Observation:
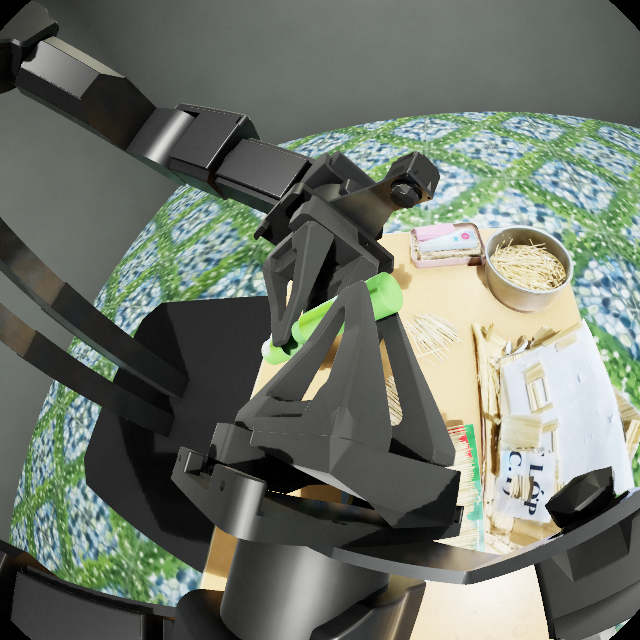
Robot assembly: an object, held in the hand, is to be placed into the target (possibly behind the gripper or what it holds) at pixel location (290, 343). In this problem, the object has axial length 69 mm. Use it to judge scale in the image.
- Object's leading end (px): (301, 332)
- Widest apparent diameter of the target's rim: 25 px
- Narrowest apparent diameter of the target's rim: 20 px
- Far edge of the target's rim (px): (299, 339)
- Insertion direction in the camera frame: [-0.61, 0.31, 0.73]
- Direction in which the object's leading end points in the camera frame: [-0.63, 0.30, 0.72]
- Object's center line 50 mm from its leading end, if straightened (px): (360, 303)
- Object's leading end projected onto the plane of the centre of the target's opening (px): (286, 340)
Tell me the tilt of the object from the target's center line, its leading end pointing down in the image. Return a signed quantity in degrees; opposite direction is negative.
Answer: -1
